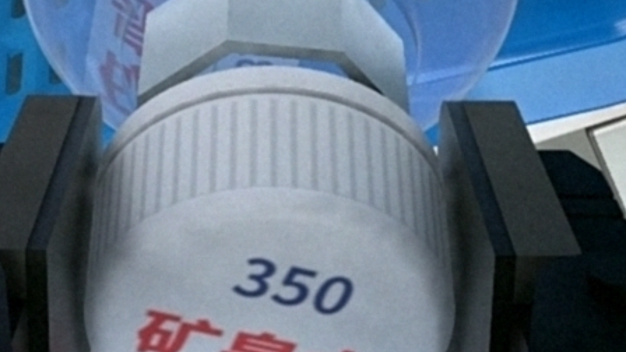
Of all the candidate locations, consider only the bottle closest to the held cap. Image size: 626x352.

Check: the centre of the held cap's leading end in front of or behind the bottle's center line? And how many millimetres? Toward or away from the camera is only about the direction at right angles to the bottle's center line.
3.3 mm behind

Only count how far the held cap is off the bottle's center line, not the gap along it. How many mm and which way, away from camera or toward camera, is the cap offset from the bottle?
3.3 mm away from the camera.

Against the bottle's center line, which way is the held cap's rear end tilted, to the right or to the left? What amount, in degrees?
0°

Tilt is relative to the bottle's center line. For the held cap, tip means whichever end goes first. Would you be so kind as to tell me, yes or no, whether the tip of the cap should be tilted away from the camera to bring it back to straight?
Yes

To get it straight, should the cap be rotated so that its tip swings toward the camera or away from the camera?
Away from the camera

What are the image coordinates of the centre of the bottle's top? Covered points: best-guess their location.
[269, 153]

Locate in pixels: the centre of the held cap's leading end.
[269, 195]

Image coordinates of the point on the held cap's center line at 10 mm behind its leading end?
[269, 274]

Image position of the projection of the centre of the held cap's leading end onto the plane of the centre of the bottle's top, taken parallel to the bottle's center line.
[269, 180]

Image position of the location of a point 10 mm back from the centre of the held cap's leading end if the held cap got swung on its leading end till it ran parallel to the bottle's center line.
[269, 269]

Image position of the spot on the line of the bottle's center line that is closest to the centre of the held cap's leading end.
[268, 169]
